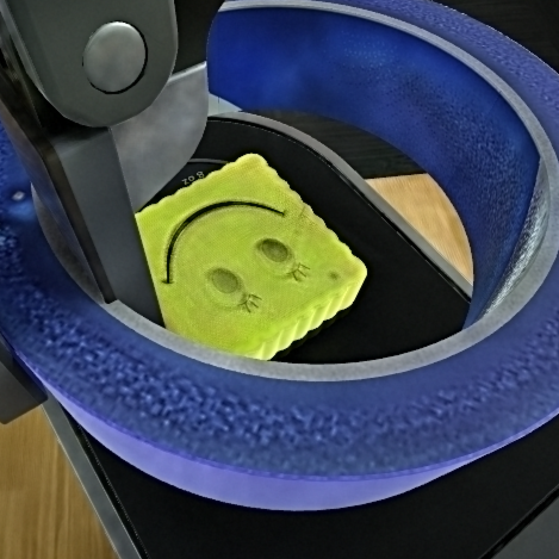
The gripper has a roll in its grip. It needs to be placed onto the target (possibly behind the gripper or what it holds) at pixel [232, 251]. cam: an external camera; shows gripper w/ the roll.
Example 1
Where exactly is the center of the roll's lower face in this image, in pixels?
(276, 234)
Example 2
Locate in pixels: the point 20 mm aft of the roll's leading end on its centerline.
(289, 158)
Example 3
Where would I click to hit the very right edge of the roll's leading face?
(537, 255)
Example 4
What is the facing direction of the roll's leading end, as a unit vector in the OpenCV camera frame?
[-0.01, 0.51, 0.86]
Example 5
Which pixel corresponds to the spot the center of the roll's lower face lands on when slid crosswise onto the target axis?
(232, 195)
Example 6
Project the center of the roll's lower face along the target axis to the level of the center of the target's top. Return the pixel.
(268, 286)
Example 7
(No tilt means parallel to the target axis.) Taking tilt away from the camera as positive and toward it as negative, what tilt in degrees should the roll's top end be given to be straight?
-3.8°
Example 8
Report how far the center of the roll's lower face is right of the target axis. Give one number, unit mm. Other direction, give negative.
9.7
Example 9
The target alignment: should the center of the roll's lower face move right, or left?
left
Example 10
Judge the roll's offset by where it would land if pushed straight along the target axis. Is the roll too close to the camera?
Yes.
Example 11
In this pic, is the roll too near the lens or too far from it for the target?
Too near
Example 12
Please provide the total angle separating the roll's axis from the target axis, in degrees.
3.9°
